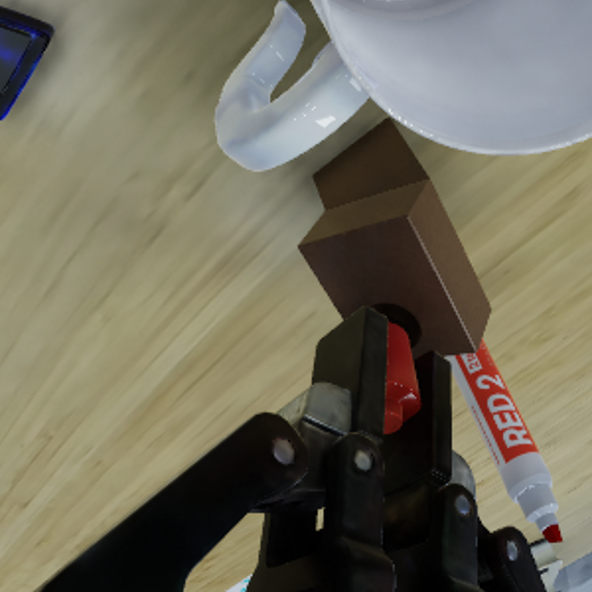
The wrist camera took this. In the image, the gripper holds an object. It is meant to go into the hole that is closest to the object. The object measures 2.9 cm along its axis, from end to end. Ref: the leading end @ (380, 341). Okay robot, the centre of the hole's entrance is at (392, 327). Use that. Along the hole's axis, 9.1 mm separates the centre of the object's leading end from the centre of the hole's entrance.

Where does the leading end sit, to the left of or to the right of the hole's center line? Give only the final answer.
left
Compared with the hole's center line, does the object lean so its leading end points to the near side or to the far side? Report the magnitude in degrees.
far side, 8 degrees
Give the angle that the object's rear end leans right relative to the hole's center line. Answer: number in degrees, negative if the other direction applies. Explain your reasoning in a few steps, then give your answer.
Leading end at (380, 341)
20 mm back along its center line: (383, 397)
If it were straight, that would be at (354, 394)
The difference has a component of 27.4 px right
At about 3.99 px/mm, that's 27.4 / 3.99 = 6.9 mm
Its rear end leans asin(6.9 / 20) = 20° that way, so its leading end points left
Final answer: 20
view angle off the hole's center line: 46 degrees
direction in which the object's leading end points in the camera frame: [-0.04, -0.70, 0.71]
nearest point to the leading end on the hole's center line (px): (381, 348)
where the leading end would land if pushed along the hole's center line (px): (391, 320)
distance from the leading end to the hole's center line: 2.6 mm
